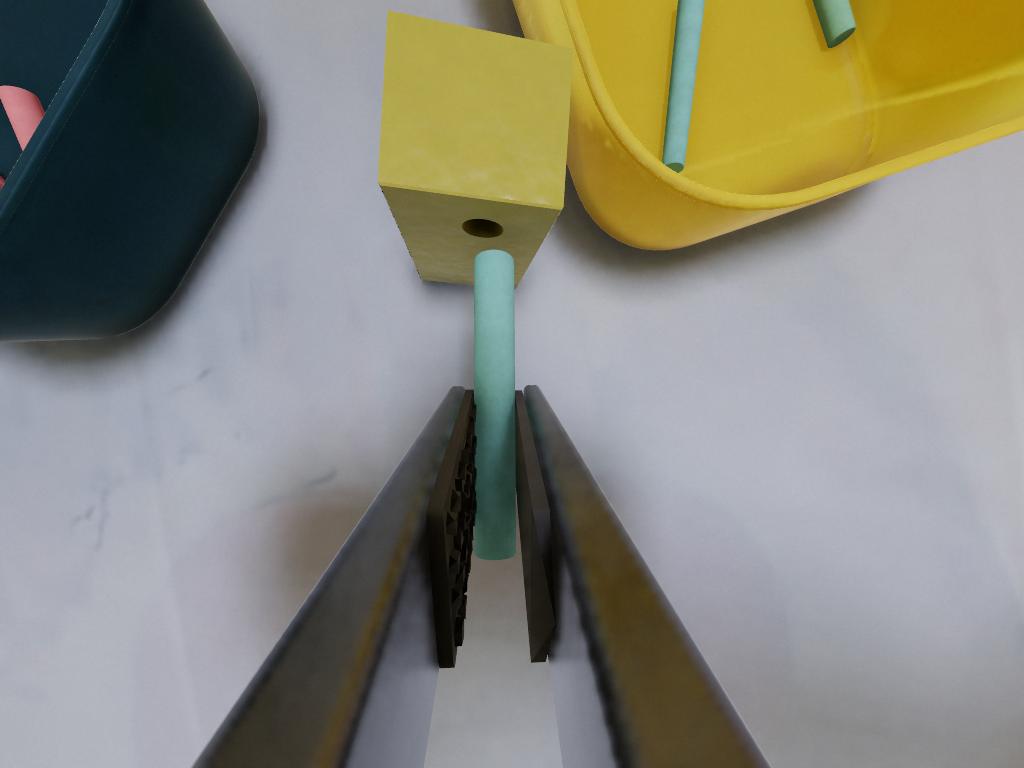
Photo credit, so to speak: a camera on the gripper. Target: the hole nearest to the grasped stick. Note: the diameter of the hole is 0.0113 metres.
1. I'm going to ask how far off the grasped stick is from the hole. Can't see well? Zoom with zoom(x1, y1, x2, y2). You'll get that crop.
zoom(420, 150, 650, 380)
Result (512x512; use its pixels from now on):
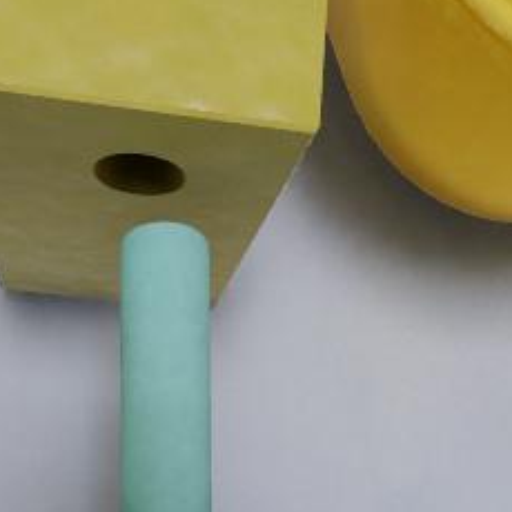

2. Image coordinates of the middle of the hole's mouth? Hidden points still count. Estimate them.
(139, 175)

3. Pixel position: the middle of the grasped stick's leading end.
(164, 246)

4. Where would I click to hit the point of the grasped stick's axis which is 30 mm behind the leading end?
(166, 486)

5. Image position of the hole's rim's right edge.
(185, 180)

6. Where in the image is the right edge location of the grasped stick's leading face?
(209, 248)

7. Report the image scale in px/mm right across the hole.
8.2

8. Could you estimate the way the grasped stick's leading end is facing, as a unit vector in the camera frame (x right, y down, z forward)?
[-0.02, -0.98, 0.21]

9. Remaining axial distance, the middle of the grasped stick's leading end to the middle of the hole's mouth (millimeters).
9.0 mm

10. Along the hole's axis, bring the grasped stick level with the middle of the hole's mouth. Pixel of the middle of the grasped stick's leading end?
(169, 171)

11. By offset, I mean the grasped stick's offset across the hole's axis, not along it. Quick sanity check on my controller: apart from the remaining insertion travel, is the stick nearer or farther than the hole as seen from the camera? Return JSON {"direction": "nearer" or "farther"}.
{"direction": "nearer"}

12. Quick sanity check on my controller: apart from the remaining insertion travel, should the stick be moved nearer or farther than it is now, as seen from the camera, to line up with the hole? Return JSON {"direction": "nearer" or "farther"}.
{"direction": "farther"}

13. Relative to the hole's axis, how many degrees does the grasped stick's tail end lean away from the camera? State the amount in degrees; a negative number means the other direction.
-13.3

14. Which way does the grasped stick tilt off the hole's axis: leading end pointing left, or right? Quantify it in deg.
Left, 3.2 degrees

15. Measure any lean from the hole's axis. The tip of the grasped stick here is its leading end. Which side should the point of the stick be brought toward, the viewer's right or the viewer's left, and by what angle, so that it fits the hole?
The viewer's right, 3.2°

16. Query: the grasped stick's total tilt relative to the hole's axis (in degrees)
13.6 degrees
